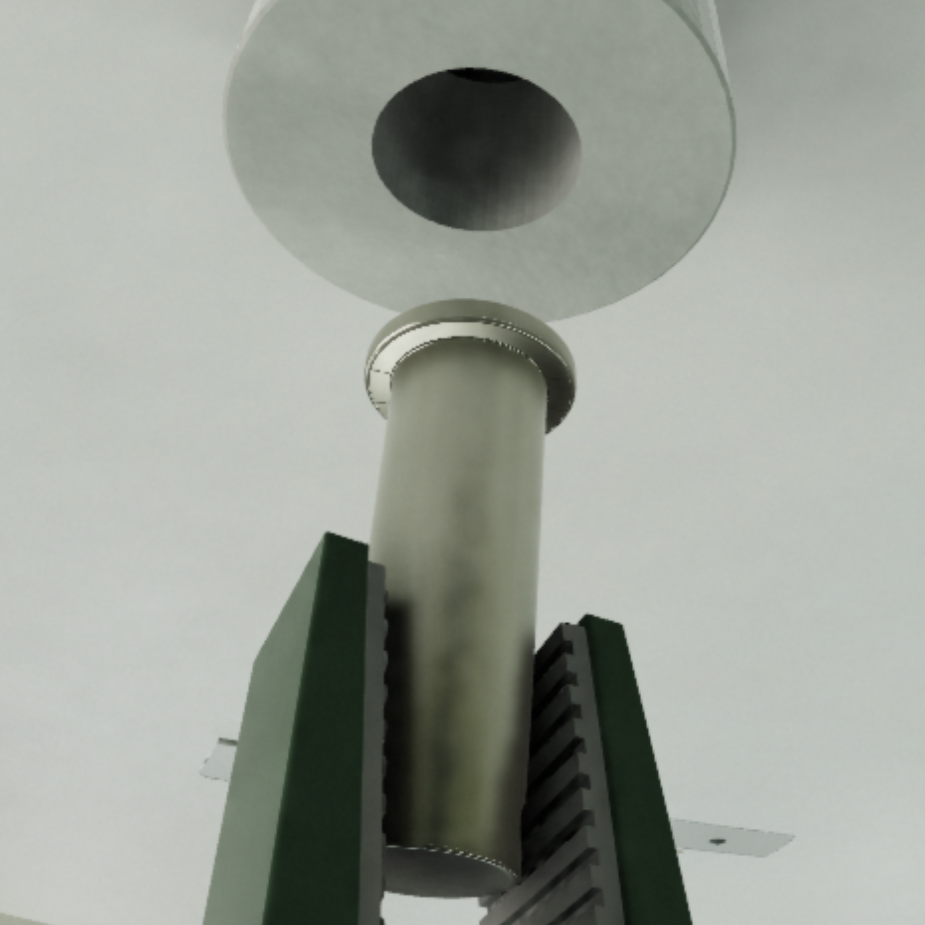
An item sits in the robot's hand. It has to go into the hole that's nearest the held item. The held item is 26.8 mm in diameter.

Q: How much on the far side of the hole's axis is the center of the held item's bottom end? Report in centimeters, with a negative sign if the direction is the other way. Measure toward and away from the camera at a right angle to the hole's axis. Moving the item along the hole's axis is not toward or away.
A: 1.13
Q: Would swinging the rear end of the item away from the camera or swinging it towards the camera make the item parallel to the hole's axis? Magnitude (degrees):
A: 0°
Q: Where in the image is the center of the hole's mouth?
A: (476, 154)
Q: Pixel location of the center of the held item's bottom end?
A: (471, 369)
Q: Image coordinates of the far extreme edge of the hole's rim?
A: (469, 230)
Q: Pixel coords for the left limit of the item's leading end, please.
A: (366, 359)
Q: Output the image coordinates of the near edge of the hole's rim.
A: (484, 68)
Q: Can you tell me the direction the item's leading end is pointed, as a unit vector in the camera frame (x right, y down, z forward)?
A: [0.10, -0.82, 0.56]
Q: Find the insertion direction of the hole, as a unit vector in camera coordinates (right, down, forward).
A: [0.11, -0.82, 0.56]
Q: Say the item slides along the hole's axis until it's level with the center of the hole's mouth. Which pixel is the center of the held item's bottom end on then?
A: (485, 215)
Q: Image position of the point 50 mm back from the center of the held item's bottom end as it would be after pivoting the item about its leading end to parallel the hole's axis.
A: (435, 736)
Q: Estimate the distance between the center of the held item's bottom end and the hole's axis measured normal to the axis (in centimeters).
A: 1.15 cm
